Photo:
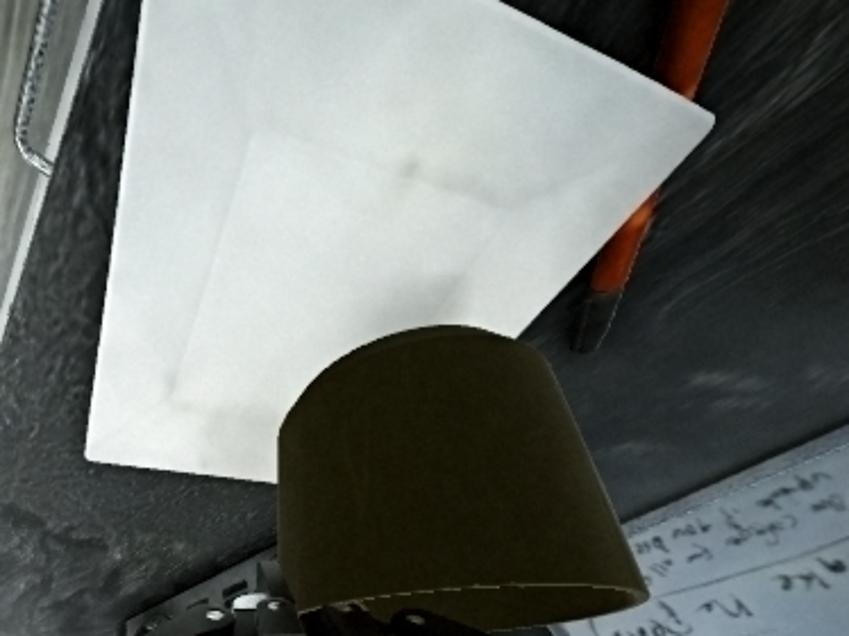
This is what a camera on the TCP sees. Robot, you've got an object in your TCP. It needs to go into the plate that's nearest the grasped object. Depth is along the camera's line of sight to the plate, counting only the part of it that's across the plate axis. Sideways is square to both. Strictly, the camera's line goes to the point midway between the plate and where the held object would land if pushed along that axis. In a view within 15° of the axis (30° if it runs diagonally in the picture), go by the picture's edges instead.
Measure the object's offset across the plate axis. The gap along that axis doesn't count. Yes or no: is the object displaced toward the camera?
No

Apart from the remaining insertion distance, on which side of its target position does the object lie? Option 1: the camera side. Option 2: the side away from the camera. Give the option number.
2

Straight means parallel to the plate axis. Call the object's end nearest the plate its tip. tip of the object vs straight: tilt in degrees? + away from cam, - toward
-7.6°

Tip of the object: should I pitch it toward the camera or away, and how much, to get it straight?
Away, 7.6°

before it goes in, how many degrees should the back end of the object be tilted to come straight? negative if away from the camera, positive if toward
+7.6°

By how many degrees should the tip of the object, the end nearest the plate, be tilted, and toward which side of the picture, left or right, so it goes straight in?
13.4° to the left

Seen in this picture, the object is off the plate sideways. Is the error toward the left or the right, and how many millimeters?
Toward the right, 9 mm
